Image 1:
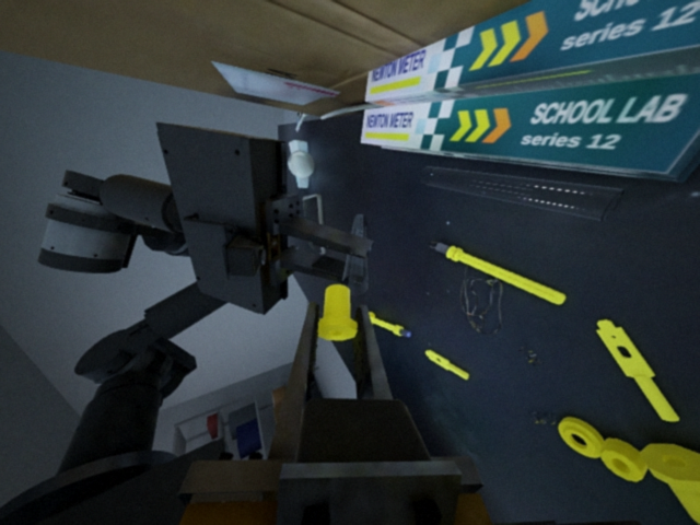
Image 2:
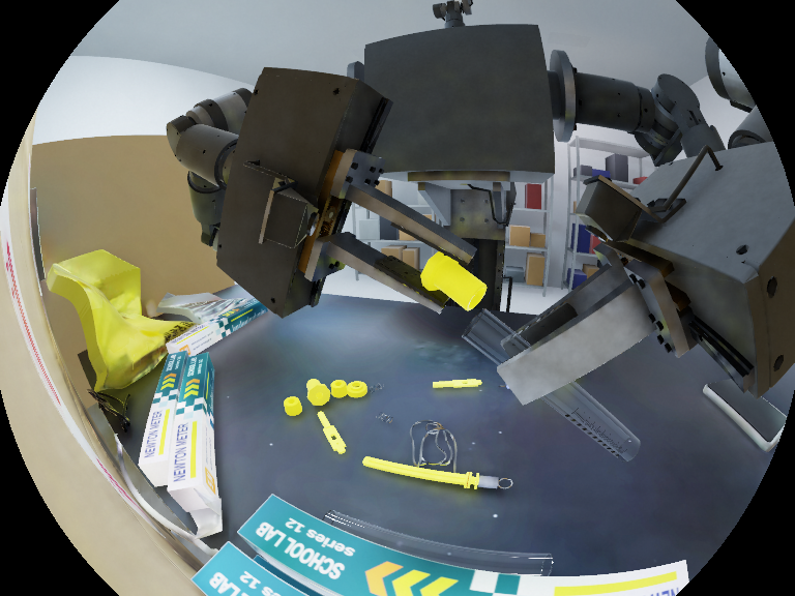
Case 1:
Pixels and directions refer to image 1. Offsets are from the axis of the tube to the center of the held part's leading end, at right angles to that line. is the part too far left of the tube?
yes

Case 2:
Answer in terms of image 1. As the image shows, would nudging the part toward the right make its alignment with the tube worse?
No

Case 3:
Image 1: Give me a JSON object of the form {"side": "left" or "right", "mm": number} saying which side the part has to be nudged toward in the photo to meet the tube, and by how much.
{"side": "right", "mm": 11.2}

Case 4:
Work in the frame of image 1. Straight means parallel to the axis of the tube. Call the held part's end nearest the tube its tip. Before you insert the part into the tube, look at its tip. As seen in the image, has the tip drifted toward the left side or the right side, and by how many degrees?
The left side, 6 degrees

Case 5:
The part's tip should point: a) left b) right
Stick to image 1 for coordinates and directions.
b

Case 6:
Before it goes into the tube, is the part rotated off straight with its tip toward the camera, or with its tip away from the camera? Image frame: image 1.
It's rotated with its tip toward the camera.

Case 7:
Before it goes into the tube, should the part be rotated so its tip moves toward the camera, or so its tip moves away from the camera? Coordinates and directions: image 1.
It should be rotated so its tip moves away from the camera.
